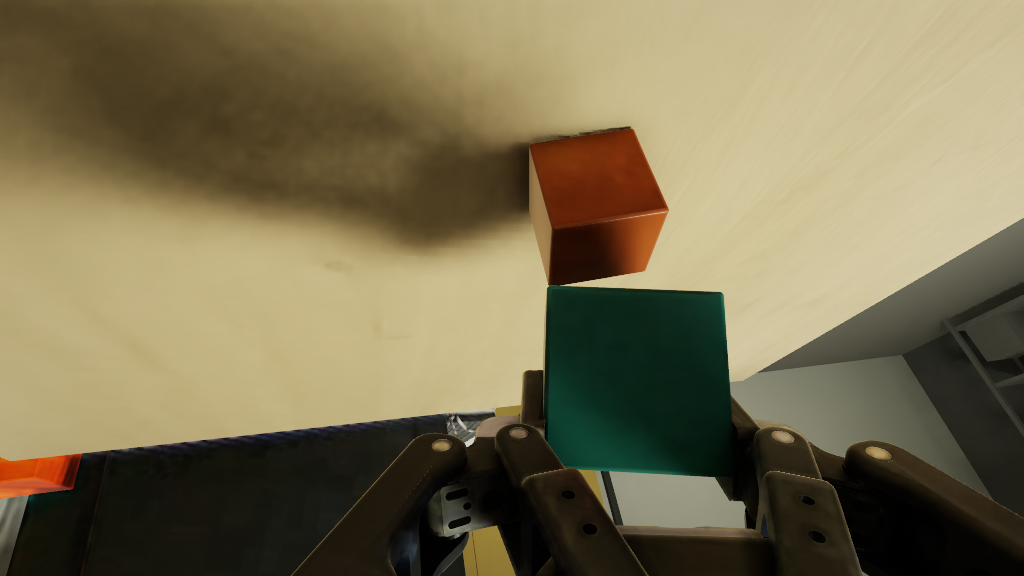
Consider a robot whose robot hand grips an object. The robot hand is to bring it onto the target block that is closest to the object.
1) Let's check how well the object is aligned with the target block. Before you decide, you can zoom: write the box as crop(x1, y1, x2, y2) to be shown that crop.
crop(430, 100, 810, 480)
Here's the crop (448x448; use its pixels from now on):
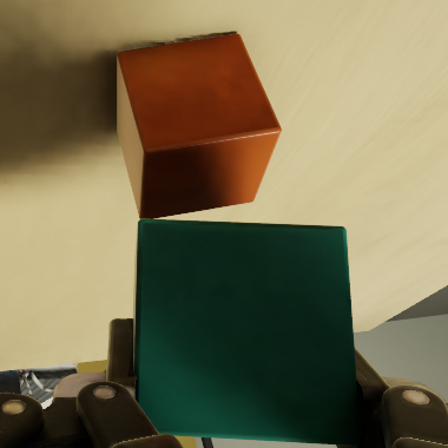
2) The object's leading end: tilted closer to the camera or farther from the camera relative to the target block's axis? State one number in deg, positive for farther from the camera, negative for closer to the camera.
-11
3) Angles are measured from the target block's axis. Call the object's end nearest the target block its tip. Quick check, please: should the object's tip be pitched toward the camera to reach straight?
No
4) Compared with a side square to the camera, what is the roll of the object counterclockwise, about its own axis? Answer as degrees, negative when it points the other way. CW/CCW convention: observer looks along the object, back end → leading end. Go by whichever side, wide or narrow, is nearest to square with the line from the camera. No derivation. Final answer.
-10
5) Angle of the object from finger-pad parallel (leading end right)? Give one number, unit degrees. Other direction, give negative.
2
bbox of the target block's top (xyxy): [138, 129, 286, 223]
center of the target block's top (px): (205, 180)
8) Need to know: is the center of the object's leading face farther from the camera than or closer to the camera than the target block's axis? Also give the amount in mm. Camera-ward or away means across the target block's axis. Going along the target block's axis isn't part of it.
0.0 mm
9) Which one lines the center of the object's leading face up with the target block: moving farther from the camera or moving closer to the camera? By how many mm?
0.0 mm
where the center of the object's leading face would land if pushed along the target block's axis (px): (205, 180)
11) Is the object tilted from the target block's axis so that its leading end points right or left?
right
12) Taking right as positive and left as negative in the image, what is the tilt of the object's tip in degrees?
17°
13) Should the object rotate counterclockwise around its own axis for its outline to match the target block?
no
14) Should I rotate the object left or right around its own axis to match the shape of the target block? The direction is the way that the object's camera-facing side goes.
right
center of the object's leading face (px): (225, 241)
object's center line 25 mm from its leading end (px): (225, 331)
